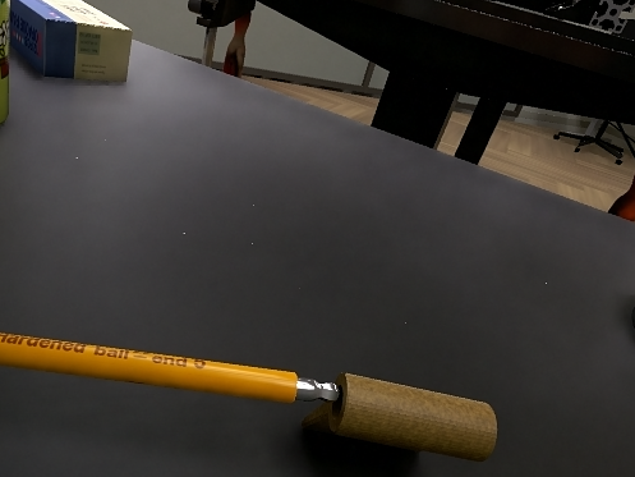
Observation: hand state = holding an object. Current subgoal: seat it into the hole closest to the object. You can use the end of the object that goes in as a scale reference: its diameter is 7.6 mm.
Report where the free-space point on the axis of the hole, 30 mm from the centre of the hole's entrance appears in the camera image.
[223, 378]
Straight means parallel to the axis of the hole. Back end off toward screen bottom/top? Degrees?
Toward screen bottom, 4.3°
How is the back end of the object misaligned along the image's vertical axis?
Tilted down
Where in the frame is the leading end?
[337, 393]
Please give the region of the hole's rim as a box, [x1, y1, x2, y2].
[332, 385, 343, 419]
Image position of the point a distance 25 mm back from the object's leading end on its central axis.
[240, 381]
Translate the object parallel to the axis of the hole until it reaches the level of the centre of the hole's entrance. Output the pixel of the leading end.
[341, 394]
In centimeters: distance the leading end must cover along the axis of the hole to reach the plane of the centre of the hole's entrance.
0.10 cm
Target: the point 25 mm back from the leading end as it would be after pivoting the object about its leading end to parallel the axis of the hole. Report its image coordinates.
[241, 373]
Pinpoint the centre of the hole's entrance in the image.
[337, 401]
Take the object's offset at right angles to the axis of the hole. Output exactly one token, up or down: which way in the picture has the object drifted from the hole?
up
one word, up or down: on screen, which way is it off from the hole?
up
